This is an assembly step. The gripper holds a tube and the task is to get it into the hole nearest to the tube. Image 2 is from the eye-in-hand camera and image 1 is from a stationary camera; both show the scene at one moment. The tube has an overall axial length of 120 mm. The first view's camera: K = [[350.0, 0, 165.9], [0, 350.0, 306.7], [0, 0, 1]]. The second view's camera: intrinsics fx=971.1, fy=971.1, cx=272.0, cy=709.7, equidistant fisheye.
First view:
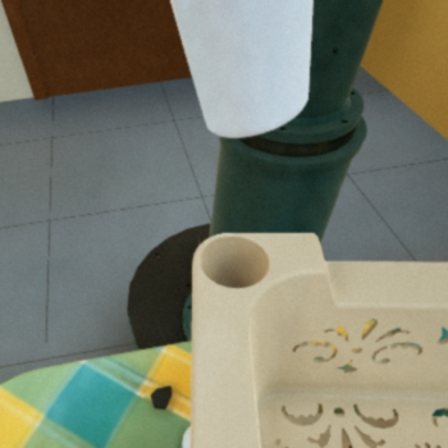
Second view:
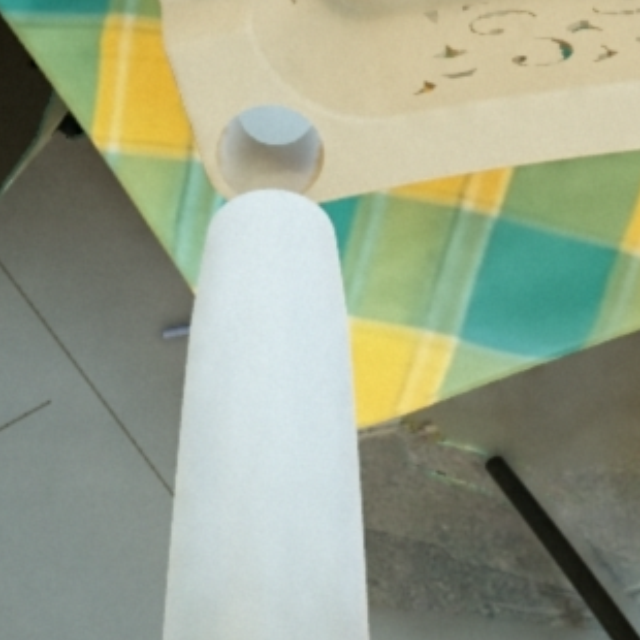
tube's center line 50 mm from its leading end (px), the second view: x=266, y=586
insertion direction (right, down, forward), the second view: [0.04, -0.75, 0.66]
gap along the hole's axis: 36 mm
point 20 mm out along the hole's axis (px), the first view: x=245, y=190
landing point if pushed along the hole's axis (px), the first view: x=231, y=265
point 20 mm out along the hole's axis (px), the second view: x=263, y=195
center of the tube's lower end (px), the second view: x=270, y=238

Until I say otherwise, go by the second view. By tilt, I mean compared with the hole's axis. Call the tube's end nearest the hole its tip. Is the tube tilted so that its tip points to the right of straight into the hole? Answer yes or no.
no

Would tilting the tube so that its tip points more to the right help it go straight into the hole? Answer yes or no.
yes

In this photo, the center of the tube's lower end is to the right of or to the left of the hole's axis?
right

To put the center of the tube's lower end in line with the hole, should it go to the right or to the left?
left

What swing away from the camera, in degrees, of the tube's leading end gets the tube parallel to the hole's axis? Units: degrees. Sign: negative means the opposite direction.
+15

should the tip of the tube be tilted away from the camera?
yes
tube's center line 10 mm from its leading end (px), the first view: x=245, y=33
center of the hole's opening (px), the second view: x=269, y=155
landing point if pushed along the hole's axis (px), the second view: x=280, y=157
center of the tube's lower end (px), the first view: x=255, y=110
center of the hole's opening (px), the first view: x=234, y=261
